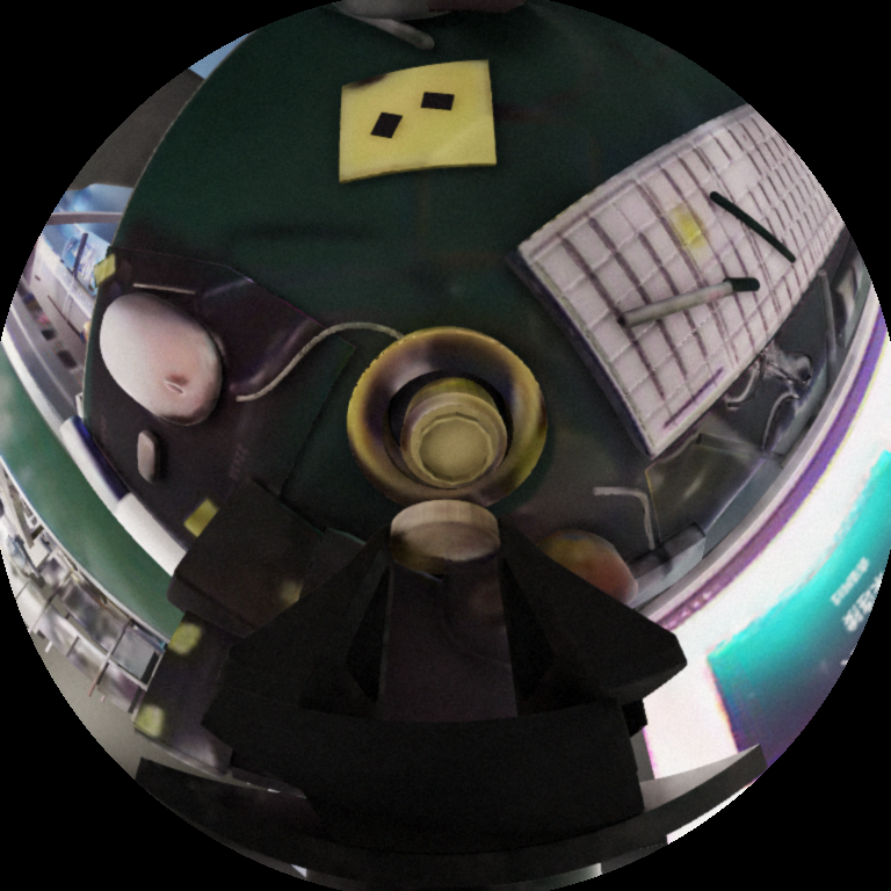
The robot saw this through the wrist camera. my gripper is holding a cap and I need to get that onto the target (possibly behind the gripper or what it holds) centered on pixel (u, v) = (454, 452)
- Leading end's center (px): (444, 532)
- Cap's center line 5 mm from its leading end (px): (444, 543)
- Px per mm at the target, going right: 2.3
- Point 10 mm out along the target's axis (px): (455, 464)
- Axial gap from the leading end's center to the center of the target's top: 35 mm
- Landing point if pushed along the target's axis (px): (443, 480)
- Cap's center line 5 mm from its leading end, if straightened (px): (444, 541)

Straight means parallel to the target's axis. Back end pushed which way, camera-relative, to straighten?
Toward the camera.

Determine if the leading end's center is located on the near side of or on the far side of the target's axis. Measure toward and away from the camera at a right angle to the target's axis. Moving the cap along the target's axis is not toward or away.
Far side

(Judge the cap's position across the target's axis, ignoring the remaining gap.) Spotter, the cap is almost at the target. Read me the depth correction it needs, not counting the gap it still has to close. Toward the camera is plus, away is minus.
+14 mm
